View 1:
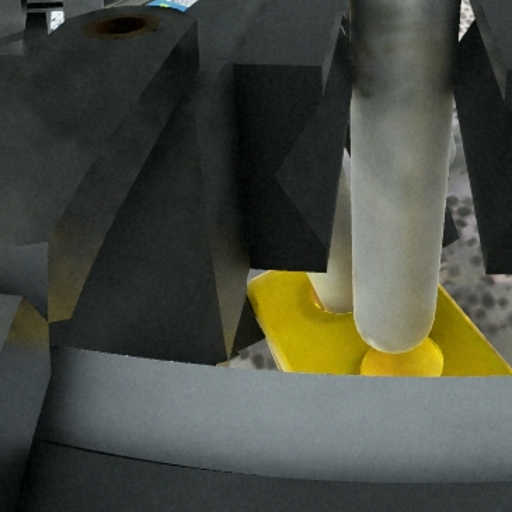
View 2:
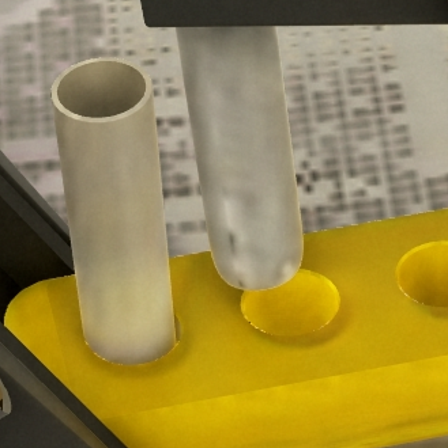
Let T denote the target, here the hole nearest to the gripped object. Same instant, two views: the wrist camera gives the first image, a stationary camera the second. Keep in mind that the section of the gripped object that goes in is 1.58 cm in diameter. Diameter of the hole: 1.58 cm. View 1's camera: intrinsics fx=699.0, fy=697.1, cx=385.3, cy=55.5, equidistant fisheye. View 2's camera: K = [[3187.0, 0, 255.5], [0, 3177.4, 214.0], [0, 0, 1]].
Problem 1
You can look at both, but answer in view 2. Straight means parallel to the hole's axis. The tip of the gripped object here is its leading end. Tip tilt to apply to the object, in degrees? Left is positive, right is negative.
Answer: +4°
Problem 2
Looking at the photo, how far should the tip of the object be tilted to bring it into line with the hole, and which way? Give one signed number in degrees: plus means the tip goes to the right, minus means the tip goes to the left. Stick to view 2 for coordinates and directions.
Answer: -4°
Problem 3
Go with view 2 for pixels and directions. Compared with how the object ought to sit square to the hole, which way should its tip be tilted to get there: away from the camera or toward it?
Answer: Away from the camera
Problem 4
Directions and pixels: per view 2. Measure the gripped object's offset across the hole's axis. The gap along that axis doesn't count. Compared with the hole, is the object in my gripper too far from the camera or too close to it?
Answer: It's too far from the camera.
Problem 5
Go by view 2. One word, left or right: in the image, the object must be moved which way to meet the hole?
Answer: right
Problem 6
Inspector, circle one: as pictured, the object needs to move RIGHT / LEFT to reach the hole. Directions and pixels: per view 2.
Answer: Right
